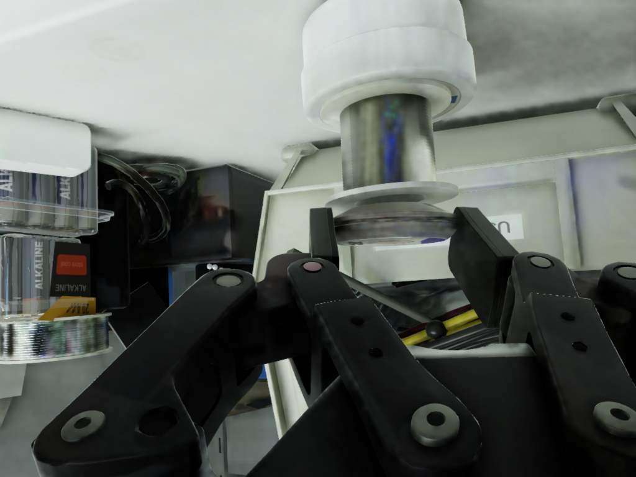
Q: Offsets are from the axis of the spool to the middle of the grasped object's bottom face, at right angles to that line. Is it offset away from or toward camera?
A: Away
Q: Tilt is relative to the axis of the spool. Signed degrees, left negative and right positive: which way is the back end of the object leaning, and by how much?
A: -2°
